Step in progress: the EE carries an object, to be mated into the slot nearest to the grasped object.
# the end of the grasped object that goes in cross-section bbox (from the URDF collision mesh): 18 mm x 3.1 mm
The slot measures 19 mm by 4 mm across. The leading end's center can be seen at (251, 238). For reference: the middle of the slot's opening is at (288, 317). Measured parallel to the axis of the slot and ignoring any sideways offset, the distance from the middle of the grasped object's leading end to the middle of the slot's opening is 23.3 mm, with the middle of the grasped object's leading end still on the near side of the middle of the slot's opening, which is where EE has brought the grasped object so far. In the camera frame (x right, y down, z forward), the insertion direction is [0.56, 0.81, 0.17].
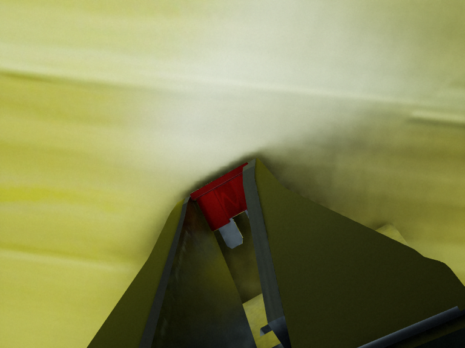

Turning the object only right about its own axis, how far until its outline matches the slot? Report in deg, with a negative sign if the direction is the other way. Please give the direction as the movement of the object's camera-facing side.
-1

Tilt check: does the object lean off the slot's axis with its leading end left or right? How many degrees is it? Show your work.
Leading end at (251, 238)
10 mm back along its center line: (235, 207)
If it were straight, that would be at (231, 210)
The difference has a component of 4.8 px right
At about 3.55 px/mm, that's 4.8 / 3.55 = 1.4 mm
Its tail end leans asin(1.4 / 10) = 8° that way, so its leading end points left
Answer: left, 8°

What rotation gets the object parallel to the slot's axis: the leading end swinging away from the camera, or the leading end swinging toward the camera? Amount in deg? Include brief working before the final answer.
Leading end at (251, 238)
10 mm back along its center line: (235, 207)
If it were straight, that would be at (231, 210)
The difference has a component of 2.5 px away from the camera
At about 0.85 px/mm, that's 2.5 / 0.85 = 2.9 mm
Its tail end leans asin(2.9 / 10) = 17° that way, so its leading end points toward the camera
Answer: away, 17°

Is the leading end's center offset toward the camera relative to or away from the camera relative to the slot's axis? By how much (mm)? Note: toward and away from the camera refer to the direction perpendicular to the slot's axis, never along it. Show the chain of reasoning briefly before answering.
Leading end at (251, 238), slot at (288, 317)
Gap along the axis ≈ 23.3 mm
Pushed straight in, it lands at (295, 301)
Its miss has a component of 8.9 px away from the camera
Scale that way ≈ 1.74 px/mm
Offset = 8.9 / 1.74 = 5.1 mm
Answer: away, 5.1 mm

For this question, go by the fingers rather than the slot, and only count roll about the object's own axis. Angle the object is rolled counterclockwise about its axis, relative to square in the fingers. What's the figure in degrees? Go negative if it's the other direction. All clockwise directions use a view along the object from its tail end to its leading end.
0

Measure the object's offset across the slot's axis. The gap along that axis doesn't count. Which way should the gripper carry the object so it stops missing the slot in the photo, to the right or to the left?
It should carry it to the left.
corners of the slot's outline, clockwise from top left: (260, 328), (317, 297), (318, 305), (259, 336)
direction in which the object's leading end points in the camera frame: [0.46, 0.88, -0.14]
